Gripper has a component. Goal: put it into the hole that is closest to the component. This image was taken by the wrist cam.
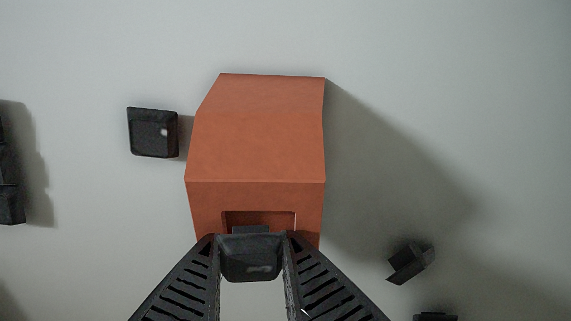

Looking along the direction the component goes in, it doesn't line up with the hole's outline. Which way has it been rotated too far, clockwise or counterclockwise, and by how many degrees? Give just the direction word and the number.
clockwise 3
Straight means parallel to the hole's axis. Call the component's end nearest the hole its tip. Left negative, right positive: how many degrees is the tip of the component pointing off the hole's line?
-5°
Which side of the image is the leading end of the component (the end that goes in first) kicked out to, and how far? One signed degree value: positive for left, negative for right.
5°
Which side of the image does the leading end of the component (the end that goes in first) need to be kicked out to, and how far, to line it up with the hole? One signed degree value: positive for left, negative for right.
-5°
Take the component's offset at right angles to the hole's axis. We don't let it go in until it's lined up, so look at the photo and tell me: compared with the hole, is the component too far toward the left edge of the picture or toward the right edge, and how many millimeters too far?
Toward the left edge, 2 mm
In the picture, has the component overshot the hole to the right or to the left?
It has overshot to the left.
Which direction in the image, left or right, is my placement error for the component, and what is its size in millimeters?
Left, 2 mm
